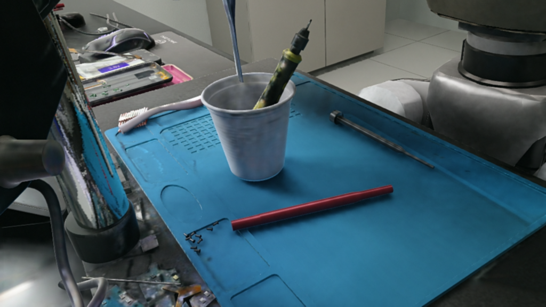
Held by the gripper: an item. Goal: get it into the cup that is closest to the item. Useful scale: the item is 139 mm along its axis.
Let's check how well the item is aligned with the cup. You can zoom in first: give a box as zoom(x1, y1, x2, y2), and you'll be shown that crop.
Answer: zoom(170, 10, 340, 180)
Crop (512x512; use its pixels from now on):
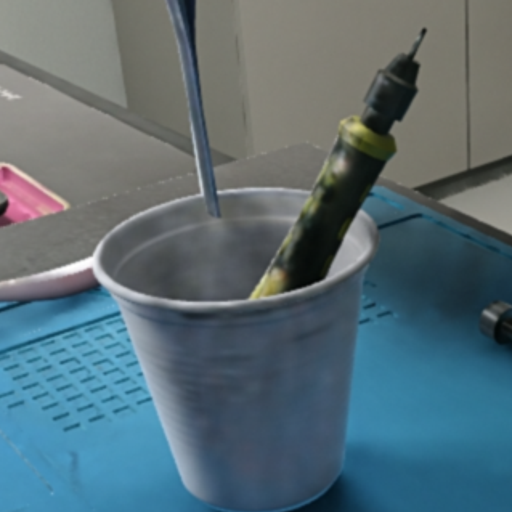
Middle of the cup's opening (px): (236, 240)
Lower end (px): (212, 213)
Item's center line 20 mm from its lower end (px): (199, 128)
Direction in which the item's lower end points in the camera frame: [0.11, 0.88, 0.47]
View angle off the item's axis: 72°
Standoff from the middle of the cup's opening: 12 mm
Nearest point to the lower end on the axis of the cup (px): (230, 193)
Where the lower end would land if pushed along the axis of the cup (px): (218, 262)
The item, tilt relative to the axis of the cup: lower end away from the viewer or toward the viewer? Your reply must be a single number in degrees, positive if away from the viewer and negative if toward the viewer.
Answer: -4
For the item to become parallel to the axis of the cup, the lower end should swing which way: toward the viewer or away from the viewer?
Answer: Away
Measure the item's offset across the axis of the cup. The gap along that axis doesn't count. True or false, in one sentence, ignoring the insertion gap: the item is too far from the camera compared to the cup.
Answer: False, it is not too far from the camera.
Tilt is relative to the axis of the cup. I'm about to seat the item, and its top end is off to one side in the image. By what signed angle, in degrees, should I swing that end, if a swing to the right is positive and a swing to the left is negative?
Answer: 2°
